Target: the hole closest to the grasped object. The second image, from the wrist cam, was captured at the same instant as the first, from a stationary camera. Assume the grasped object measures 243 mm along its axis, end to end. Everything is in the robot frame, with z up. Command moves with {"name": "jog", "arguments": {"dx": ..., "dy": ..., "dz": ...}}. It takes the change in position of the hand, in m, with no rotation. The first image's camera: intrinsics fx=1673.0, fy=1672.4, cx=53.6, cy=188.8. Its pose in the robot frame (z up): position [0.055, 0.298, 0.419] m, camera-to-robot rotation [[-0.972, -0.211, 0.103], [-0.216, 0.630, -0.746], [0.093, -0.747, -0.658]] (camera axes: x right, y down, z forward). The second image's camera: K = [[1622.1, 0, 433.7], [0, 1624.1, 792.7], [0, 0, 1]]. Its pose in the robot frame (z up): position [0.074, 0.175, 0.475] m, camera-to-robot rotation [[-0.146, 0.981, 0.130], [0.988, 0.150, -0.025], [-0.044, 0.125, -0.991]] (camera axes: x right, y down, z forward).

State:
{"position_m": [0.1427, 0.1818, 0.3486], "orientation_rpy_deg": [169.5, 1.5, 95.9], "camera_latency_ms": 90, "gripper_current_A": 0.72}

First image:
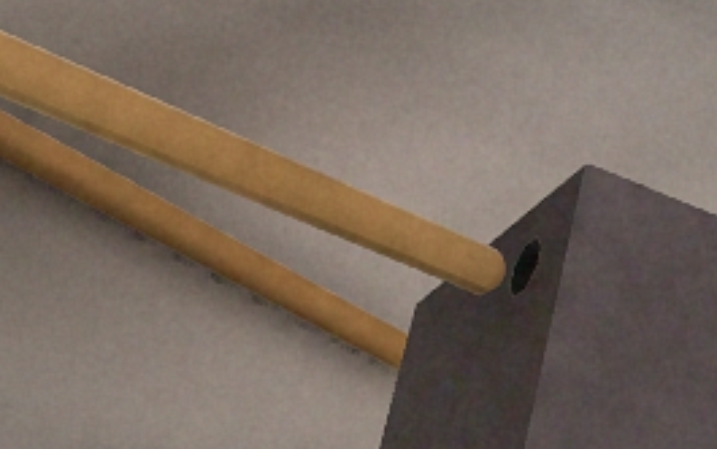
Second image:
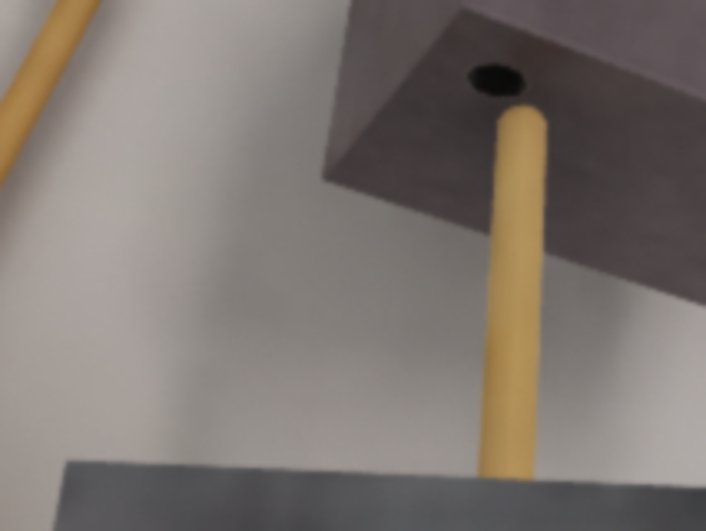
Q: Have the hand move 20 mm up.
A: {"name": "jog", "arguments": {"dx": 0.0000, "dy": 0.0000, "dz": 0.0200}}
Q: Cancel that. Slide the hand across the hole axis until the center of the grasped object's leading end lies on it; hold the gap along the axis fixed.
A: {"name": "jog", "arguments": {"dx": 0.0000, "dy": -0.0030, "dz": 0.0000}}
